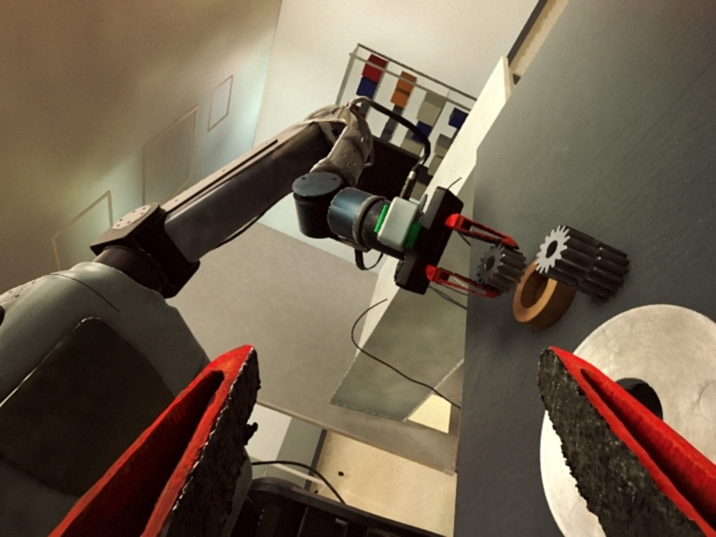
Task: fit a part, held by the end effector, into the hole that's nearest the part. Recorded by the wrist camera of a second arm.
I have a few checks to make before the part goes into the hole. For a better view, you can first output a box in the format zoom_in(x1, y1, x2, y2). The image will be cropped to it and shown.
zoom_in(470, 240, 570, 340)
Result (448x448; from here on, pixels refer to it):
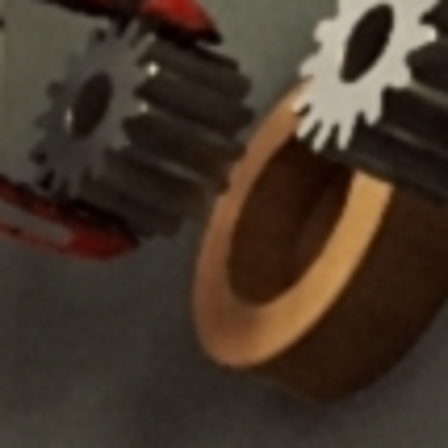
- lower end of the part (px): (188, 149)
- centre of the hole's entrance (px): (289, 210)
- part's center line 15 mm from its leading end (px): (129, 124)
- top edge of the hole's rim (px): (337, 116)
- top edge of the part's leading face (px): (232, 59)
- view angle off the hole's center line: 65°
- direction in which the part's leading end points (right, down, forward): [0.91, 0.37, 0.21]
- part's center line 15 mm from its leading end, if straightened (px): (125, 122)
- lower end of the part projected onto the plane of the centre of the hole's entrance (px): (289, 194)
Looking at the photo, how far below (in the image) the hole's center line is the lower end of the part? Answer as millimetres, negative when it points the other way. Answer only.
-3.3
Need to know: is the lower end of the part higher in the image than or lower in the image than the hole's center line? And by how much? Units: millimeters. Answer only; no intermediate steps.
3.3 mm higher
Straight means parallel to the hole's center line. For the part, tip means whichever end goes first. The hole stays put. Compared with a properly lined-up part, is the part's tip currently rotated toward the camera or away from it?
The tip is rotated 9° away from the camera.
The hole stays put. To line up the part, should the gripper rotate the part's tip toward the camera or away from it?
Rotate the tip 9° toward the camera.
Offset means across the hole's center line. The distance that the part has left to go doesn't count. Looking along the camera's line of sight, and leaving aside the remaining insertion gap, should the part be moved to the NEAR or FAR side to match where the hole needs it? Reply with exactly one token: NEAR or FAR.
NEAR
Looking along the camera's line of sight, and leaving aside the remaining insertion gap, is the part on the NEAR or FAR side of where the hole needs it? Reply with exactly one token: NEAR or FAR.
FAR
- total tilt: 9°
